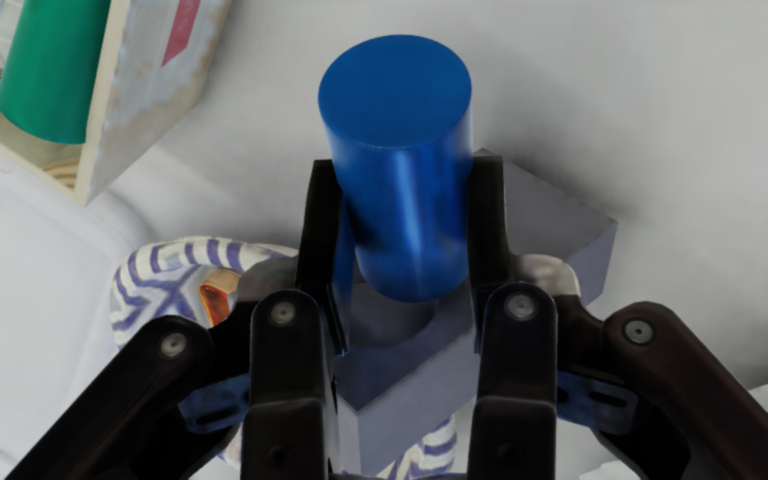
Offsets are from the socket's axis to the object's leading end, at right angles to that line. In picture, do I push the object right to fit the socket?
No

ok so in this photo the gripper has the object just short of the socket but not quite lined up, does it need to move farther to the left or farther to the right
farther to the left

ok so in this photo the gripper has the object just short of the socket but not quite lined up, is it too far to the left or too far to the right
too far to the right

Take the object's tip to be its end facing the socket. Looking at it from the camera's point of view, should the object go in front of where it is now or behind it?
front

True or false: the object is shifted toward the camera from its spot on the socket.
False

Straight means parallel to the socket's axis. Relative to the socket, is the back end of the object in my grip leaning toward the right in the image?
No

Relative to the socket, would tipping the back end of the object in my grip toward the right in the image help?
Yes

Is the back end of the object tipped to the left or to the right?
left

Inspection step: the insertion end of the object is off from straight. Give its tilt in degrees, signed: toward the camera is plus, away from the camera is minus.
-17°

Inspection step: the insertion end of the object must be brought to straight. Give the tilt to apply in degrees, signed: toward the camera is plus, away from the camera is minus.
17°
